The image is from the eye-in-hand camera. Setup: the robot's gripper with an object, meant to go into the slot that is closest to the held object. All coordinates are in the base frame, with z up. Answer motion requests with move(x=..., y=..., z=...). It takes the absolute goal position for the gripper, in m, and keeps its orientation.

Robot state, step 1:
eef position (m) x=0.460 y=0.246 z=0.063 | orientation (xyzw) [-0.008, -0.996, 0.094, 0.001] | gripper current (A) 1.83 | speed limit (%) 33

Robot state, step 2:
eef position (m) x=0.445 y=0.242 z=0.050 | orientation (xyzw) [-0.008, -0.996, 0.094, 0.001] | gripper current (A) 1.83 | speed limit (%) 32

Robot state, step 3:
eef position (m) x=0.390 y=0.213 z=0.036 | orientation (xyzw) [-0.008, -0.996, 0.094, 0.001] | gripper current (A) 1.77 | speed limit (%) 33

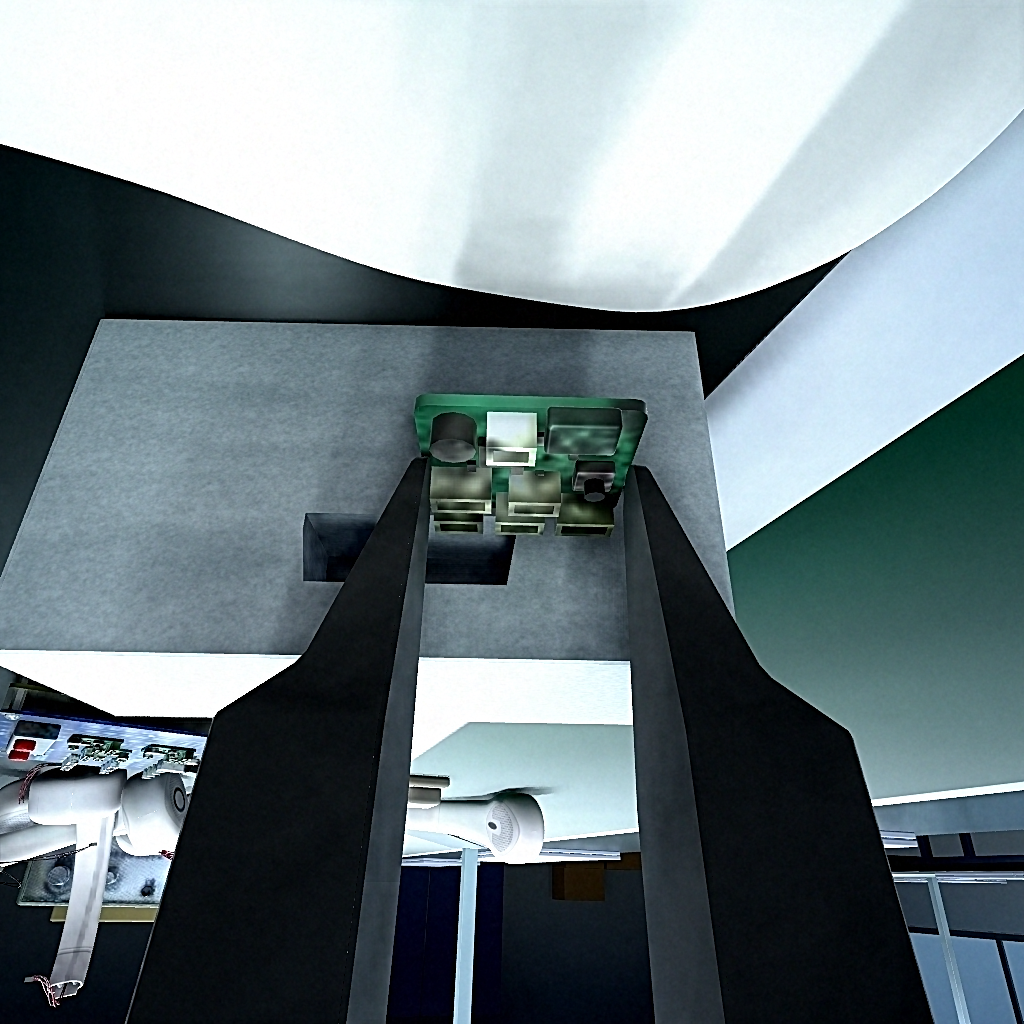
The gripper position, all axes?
x=0.390 y=0.213 z=0.036
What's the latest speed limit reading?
33%
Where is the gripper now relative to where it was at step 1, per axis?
x=-0.070 y=-0.033 z=-0.027
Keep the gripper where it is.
move(x=0.390, y=0.213, z=0.036)
